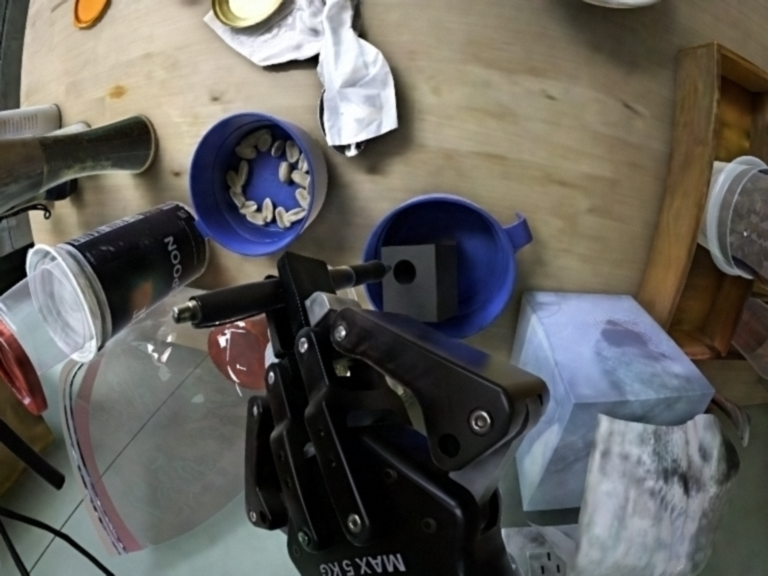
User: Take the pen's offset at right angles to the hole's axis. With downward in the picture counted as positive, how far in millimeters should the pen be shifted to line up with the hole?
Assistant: +4 mm
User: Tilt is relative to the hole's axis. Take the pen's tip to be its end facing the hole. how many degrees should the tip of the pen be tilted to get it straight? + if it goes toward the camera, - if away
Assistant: +3°
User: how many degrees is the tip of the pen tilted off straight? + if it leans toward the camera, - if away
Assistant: -3°
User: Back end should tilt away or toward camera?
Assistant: away
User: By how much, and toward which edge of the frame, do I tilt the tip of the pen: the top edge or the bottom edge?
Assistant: 4° toward the bottom edge
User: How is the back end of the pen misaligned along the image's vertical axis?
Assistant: Tilted down
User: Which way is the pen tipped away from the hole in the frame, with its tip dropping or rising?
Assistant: rising
